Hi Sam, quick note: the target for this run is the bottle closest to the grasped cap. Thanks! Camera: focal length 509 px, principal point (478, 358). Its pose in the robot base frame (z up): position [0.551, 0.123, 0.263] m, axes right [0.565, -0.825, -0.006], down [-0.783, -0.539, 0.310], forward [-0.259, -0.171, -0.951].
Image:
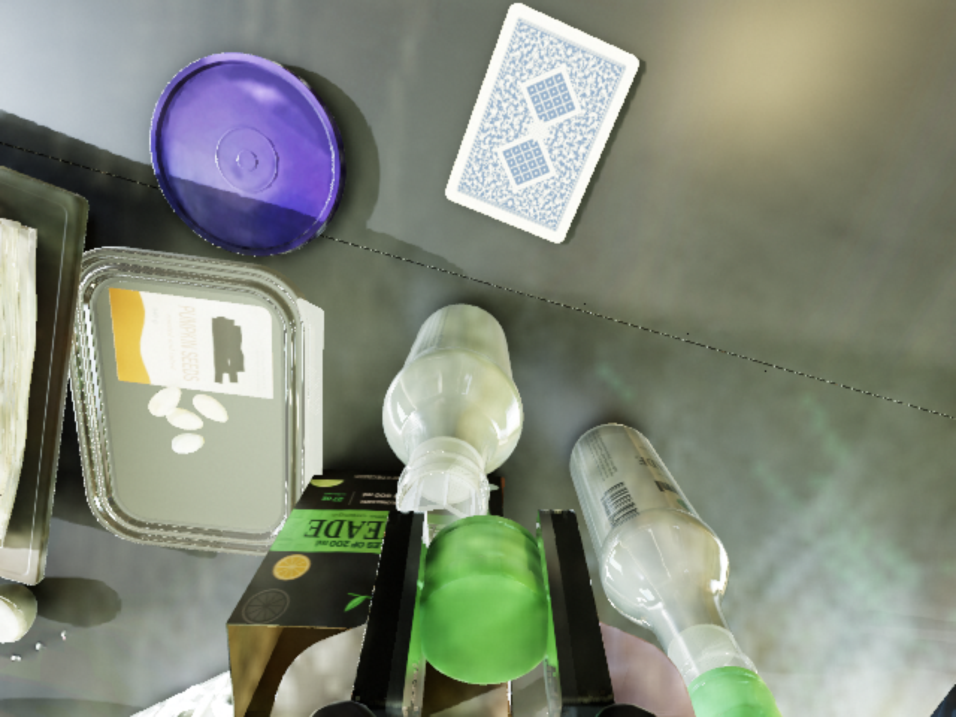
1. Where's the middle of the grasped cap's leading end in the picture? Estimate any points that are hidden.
(484, 565)

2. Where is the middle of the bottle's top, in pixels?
(437, 539)

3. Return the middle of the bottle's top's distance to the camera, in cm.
12.7 cm

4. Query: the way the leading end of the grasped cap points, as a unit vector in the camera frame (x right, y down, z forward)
[0.01, -0.31, 0.95]

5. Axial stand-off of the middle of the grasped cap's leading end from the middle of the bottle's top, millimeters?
13 mm

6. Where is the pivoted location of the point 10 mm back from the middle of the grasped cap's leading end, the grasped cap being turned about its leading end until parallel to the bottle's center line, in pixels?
(484, 601)

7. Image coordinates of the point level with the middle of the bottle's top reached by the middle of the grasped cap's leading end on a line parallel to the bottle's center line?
(483, 527)

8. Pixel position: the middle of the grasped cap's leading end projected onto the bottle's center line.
(432, 578)

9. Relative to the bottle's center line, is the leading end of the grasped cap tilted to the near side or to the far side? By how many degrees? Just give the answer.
0°

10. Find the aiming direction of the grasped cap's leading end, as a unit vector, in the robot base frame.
[0.00, 0.00, -1.00]

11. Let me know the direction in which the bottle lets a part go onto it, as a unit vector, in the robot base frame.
[0.00, 0.00, -1.00]

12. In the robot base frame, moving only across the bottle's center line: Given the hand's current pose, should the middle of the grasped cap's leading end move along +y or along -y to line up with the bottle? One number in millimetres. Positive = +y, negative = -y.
7

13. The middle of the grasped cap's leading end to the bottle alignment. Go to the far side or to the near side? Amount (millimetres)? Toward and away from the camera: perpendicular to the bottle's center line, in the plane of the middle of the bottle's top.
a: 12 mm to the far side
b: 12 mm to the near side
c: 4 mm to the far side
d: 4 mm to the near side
c

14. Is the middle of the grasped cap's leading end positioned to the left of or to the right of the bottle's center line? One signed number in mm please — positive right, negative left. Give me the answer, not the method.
11

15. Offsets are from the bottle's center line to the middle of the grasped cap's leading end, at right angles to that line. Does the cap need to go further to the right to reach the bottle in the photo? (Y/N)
N
